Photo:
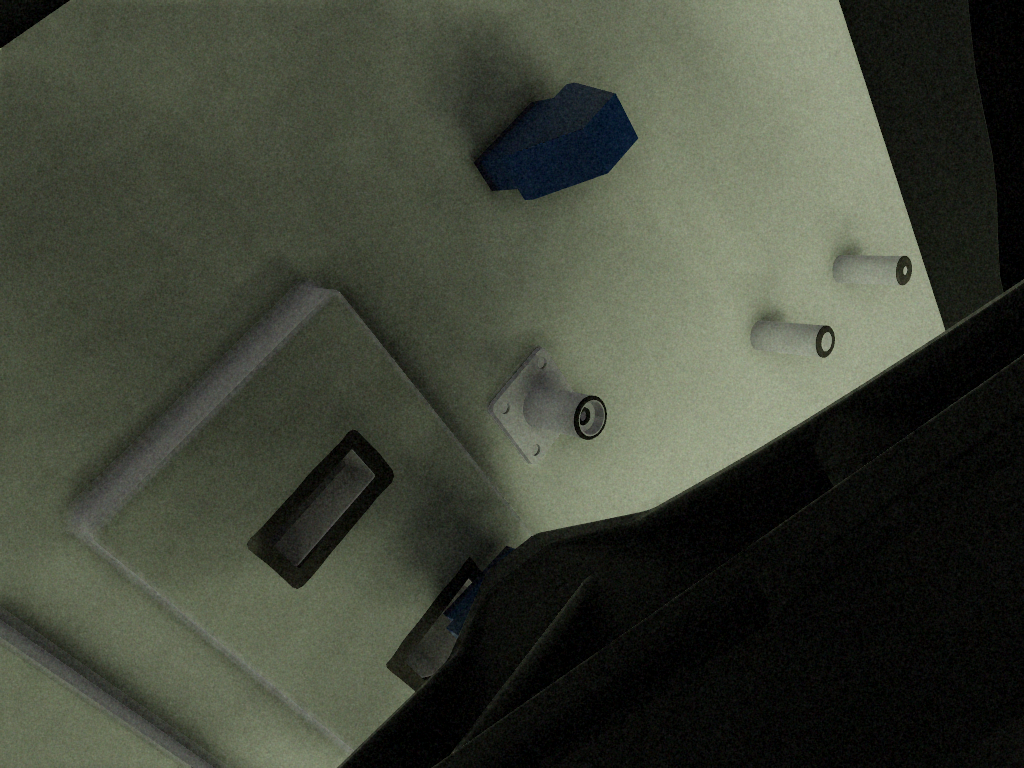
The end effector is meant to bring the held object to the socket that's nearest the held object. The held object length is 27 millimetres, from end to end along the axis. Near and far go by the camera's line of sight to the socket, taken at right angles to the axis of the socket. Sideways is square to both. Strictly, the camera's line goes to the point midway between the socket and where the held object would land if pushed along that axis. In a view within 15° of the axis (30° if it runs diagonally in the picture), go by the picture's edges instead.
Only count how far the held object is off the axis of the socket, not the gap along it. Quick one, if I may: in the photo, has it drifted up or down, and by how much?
Up, 9.1 mm

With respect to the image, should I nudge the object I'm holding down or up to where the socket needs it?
down

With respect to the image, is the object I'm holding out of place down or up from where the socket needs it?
up

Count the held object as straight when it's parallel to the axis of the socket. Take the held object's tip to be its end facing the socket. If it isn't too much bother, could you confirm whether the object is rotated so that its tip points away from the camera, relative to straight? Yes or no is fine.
Yes

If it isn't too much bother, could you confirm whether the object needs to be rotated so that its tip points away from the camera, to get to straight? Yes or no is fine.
No
